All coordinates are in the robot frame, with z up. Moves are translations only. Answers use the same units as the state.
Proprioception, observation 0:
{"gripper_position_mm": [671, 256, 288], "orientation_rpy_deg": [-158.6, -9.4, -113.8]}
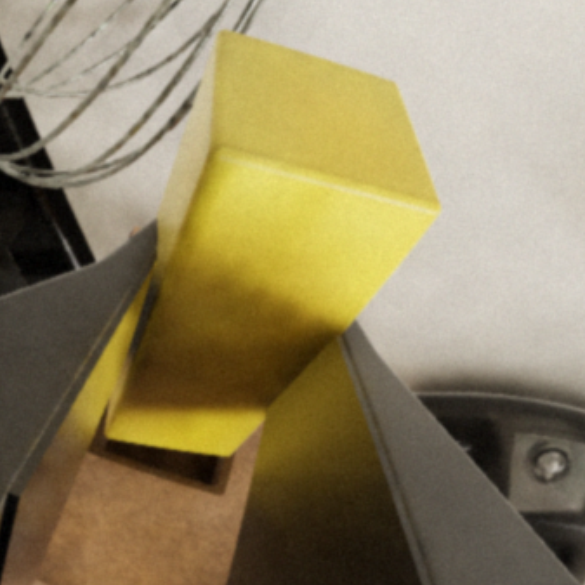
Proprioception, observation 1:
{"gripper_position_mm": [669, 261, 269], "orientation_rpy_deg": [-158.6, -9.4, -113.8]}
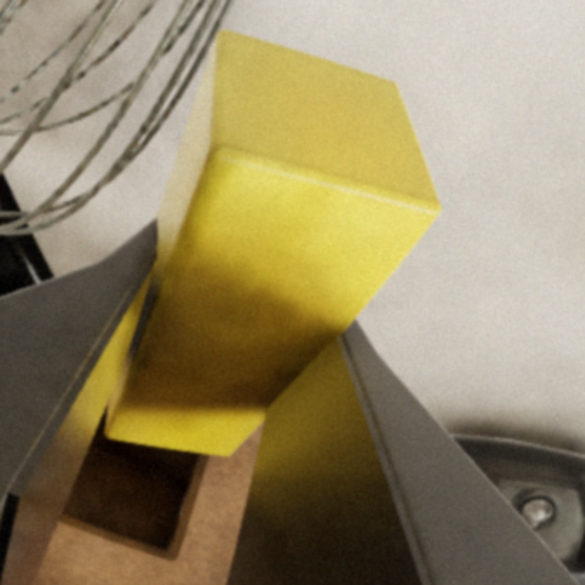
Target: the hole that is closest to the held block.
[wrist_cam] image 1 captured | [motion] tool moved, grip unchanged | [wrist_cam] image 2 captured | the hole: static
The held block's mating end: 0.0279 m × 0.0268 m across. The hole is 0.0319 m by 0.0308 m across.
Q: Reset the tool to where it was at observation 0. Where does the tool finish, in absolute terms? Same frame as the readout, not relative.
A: [671, 256, 288]
